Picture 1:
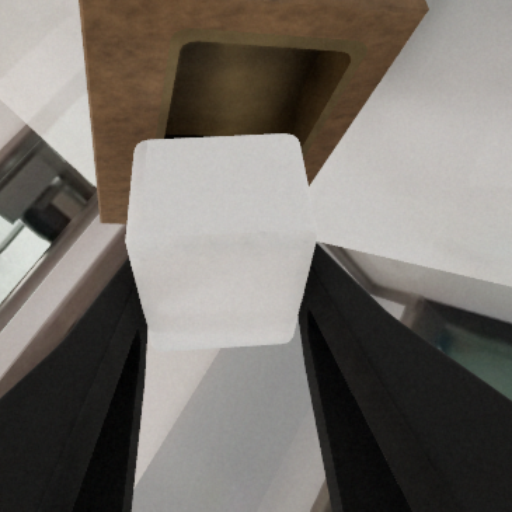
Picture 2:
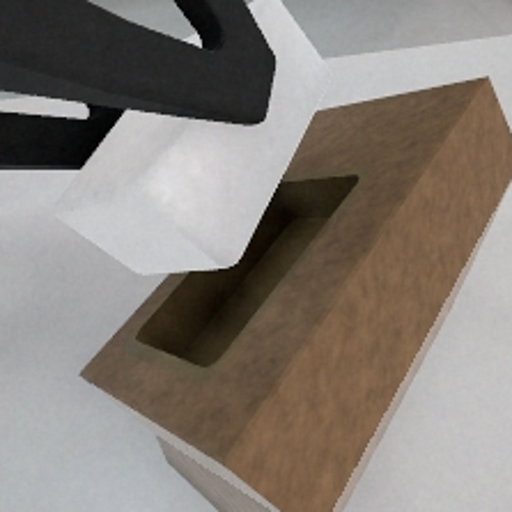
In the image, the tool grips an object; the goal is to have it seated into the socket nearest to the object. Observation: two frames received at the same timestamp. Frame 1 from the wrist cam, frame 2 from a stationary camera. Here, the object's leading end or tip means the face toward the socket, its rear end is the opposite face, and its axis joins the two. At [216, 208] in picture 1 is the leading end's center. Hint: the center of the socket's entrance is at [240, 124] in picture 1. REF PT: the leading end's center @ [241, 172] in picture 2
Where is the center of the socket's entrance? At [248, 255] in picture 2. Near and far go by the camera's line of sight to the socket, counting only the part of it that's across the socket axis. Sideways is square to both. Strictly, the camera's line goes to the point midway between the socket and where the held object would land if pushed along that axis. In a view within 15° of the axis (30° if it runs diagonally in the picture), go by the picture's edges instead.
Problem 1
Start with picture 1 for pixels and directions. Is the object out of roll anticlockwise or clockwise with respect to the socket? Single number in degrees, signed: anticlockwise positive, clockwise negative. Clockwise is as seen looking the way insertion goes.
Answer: 10

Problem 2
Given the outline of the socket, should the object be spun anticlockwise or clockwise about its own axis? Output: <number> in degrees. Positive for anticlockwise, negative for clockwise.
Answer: -10

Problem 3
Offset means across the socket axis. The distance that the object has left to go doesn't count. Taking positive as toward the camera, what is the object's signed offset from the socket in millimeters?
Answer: -8 mm

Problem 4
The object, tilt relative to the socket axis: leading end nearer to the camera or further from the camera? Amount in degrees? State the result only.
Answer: further, 9°

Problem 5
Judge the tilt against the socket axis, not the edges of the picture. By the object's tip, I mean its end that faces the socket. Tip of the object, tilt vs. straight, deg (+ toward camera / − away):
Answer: -9°
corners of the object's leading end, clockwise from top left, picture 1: [127, 136], [299, 128], [280, 258], [157, 264]
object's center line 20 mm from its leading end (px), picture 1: [220, 291]
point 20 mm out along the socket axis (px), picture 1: [246, 201]
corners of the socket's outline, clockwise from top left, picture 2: [270, 181], [363, 174], [214, 372], [131, 338]
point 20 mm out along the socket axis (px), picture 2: [195, 192]
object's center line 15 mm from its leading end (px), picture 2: [193, 124]
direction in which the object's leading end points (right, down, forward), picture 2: [0.54, 0.59, 0.59]
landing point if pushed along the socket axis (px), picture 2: [284, 229]
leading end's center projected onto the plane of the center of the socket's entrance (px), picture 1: [213, 143]

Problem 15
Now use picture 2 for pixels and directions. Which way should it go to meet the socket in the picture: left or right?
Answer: Left

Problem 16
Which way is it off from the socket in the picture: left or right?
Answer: Right
